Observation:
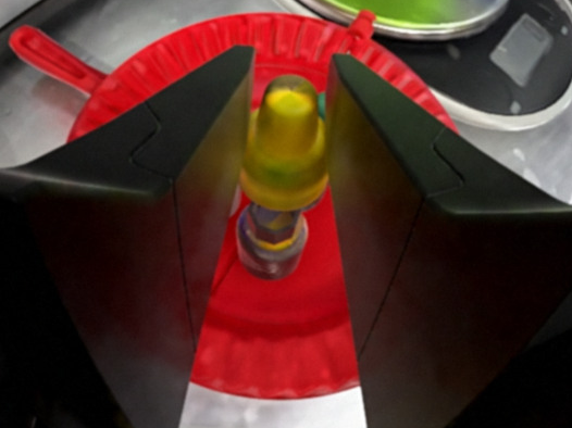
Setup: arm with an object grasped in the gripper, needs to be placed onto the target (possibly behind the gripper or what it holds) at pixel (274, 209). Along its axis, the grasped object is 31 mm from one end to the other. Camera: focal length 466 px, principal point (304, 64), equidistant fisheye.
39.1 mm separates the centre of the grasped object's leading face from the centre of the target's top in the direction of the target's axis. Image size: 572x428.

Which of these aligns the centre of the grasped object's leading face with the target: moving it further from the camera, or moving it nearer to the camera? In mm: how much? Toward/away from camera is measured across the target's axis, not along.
Further, 5.4 mm
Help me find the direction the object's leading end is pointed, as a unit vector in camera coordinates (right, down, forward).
[-0.10, 0.63, 0.77]
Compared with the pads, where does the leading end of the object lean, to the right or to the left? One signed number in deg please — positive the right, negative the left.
0
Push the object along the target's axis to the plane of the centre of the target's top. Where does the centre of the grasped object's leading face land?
(273, 225)
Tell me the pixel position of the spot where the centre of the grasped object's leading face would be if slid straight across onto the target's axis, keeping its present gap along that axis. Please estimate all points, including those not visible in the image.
(282, 150)
